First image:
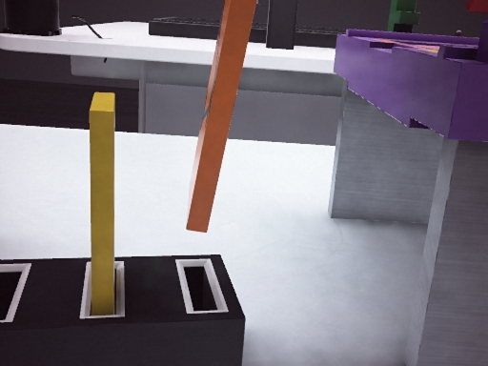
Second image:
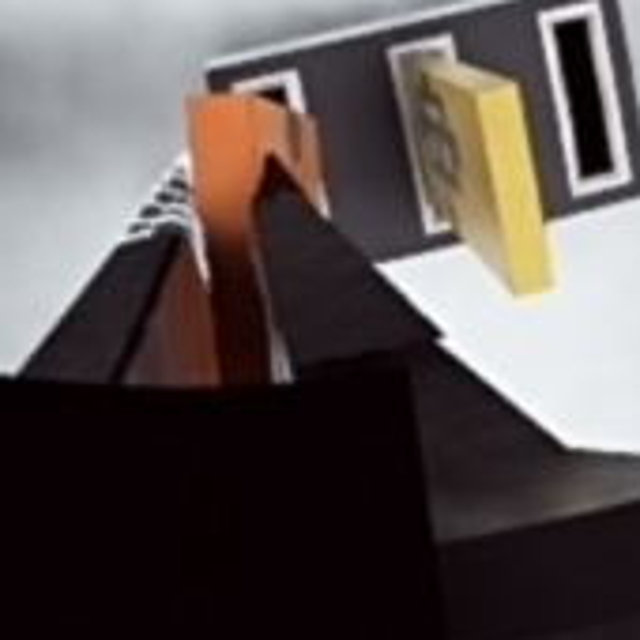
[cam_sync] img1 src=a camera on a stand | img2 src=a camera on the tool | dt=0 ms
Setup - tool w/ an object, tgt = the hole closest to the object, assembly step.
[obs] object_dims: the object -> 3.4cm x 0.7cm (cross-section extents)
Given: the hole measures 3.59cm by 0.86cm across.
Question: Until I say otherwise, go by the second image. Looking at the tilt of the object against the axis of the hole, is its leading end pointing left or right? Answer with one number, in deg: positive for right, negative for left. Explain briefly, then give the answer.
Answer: Leading end at [304, 209]
50 mm back along its center line: [274, 228]
If it were straight, that would be at [325, 280]
The difference has a component of 50.9 px left
At about 7.03 px/mm, that's 50.9 / 7.03 = 7.2 mm
Its rear end leans asin(7.2 / 50) = 8° that way, so its leading end points right
Answer: 8
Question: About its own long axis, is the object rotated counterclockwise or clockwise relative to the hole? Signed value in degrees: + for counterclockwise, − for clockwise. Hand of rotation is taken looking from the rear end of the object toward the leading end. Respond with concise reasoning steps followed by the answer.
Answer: Across its leading end, its midline runs from [296, 118] to [311, 298]
Matched to the hole, that would run from [285, 120] to [323, 296]
So it's rolled about 7° clockwise
Answer: -7
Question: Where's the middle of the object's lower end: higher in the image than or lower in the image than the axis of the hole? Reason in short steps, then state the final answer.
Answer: Leading end at [304, 209], hole at [285, 171]
Gap along the axis ≈ 28.9 mm
Pushed straight in, it lands at [296, 181]
Its miss has a component of 10.3 px down in the image
Scale that way ≈ 4.6 px/mm
Offset = 10.3 / 4.6 = 2.2 mm
Answer: Lower
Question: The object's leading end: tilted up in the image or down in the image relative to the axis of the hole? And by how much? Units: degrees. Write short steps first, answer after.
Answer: Leading end at [304, 209]
50 mm back along its center line: [274, 228]
If it were straight, that would be at [325, 280]
The difference has a component of 50.6 px up in the image
At about 6.8 px/mm, that's 50.6 / 6.8 = 7.4 mm
Its rear end leans asin(7.4 / 50) = 9° that way, so its leading end points down in the image
Answer: Down, 9°
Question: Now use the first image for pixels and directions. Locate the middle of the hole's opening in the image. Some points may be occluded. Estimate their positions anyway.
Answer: [199, 283]
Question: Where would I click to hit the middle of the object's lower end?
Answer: [197, 206]
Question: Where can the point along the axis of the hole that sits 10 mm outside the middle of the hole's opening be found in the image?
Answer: [201, 258]
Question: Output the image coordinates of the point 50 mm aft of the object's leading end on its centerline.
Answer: [224, 71]
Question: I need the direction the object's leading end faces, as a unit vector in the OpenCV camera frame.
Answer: [-0.21, 0.88, 0.43]
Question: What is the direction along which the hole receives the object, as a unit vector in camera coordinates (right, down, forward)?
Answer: [-0.07, 0.95, 0.29]
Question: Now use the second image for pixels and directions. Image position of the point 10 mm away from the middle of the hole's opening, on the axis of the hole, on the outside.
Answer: [287, 179]
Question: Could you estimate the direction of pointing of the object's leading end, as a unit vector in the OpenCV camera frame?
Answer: [0.14, 0.09, 0.99]
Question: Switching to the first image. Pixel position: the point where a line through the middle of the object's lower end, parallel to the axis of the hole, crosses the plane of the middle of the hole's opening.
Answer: [194, 280]
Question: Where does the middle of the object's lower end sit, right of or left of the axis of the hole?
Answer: Left
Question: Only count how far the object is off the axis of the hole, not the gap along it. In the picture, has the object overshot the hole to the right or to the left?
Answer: It has overshot to the left.
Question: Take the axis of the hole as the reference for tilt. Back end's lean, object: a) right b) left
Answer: a
